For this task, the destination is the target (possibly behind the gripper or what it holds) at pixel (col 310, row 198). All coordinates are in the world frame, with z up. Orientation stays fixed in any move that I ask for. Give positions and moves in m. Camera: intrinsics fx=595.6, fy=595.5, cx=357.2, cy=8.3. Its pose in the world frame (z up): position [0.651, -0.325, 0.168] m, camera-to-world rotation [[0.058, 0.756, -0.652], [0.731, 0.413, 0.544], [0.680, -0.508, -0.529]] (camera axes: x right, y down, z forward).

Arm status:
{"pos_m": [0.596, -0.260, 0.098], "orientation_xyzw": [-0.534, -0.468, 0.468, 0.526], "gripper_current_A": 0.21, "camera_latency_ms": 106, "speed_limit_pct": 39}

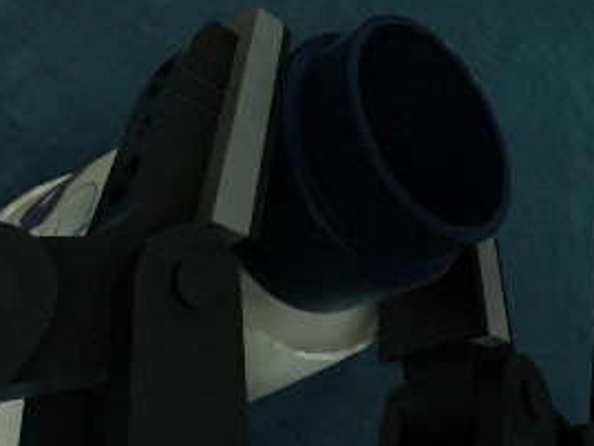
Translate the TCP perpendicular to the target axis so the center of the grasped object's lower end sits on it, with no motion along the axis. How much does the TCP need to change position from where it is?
[-0.001, 0.006, 0.000]
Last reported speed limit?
39%
